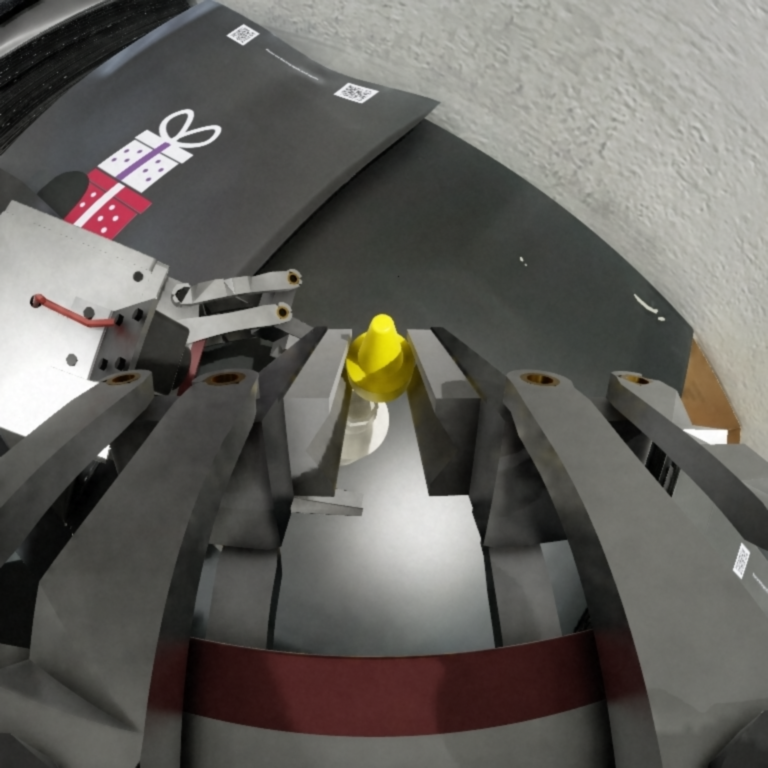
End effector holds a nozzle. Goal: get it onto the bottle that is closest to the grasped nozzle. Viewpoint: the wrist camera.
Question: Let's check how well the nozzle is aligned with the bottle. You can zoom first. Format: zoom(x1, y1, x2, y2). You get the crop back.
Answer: zoom(310, 320, 450, 460)
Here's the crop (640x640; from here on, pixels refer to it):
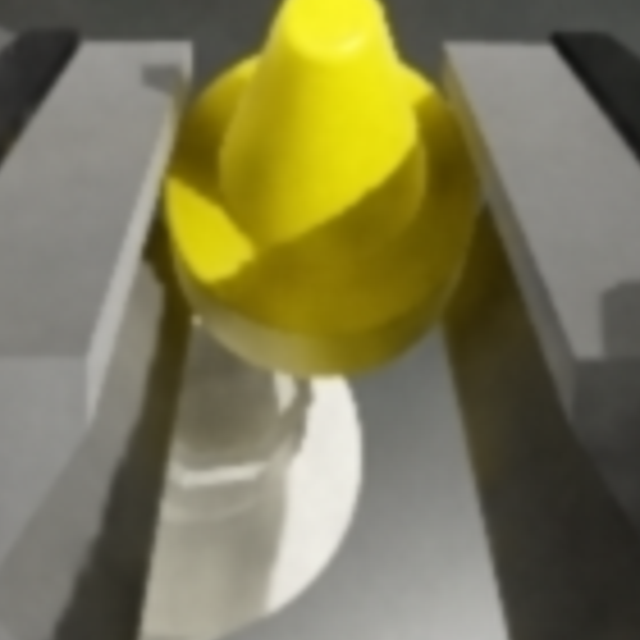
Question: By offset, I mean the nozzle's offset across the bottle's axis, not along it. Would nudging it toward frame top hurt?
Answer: Yes
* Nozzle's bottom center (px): (318, 242)
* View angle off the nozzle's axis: 20.1°
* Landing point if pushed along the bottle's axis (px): (289, 291)
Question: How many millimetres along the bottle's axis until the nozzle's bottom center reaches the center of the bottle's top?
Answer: Unclear when looking along the axis: about 10 to 24 mm. A look from the side would settle it.
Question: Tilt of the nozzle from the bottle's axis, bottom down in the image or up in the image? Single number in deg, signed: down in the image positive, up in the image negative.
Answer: 4.5
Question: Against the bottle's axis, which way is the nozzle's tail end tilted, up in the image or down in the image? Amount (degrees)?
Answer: 4.5° up
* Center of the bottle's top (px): (214, 372)
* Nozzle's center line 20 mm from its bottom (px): (325, 124)
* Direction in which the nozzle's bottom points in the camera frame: [-0.03, 0.32, 0.95]
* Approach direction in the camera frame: [-0.17, 0.24, 0.96]
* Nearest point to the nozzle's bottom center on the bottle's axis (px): (235, 332)
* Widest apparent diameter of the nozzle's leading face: 289 px
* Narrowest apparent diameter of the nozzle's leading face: 270 px
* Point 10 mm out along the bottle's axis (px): (229, 345)
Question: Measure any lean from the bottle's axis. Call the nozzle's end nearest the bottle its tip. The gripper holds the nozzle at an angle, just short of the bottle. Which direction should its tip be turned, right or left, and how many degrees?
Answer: Left, 8.0 degrees
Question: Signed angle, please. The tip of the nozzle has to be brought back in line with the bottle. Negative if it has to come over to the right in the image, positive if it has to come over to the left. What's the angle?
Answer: 8.0°
